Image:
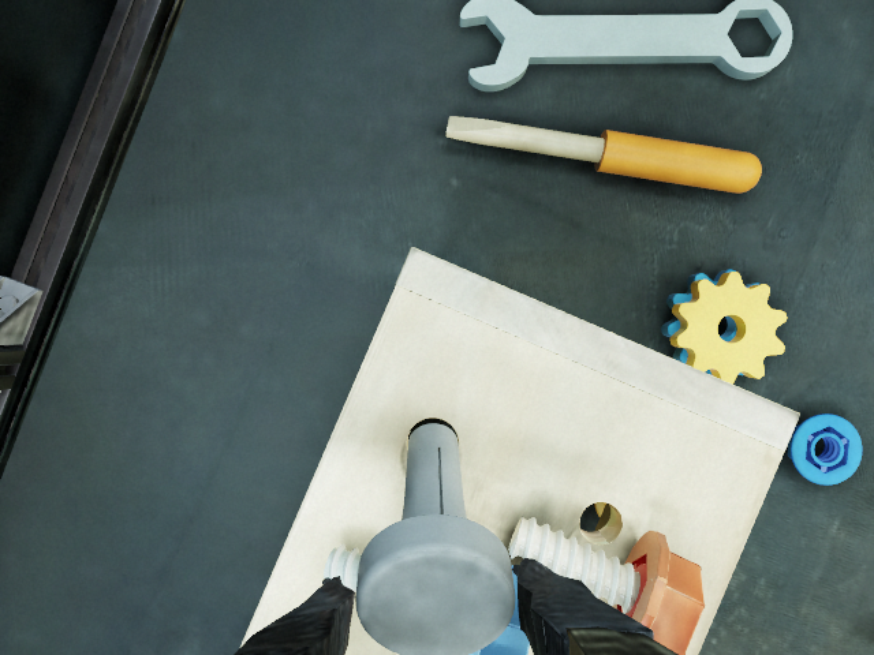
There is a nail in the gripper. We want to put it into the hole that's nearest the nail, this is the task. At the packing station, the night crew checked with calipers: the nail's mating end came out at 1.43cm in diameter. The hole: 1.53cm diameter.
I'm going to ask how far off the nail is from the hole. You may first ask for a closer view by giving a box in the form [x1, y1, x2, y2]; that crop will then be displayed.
[310, 360, 540, 590]
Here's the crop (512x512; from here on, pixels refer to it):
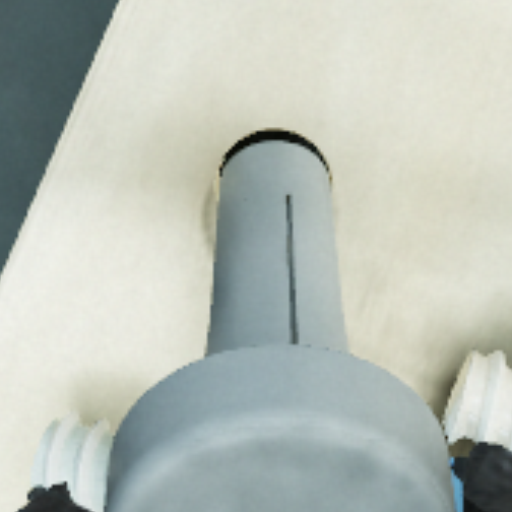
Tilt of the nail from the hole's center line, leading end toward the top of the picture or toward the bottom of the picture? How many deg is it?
up, 26 degrees
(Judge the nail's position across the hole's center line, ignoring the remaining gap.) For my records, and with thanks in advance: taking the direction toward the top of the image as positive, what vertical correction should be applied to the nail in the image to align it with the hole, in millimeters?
-2 mm
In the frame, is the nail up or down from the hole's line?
It's up from the line in the frame.
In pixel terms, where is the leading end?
(274,185)
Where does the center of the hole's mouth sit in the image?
(274,187)
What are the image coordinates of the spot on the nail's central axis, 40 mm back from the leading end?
(278,430)
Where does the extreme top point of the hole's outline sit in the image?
(274,128)
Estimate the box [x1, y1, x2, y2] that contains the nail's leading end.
[219, 139, 330, 230]
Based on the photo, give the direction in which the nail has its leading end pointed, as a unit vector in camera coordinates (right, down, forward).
[-0.02, -0.44, 0.90]
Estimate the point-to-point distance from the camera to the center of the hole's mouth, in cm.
18.1 cm
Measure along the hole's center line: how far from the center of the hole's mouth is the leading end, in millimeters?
Hard to tell when looking along the axis: about 1 to 20 mm. A look from the side would settle it.
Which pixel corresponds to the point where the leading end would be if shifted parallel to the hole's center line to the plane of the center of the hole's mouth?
(274,174)
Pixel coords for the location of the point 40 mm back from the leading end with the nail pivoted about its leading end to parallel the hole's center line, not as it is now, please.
(275,262)
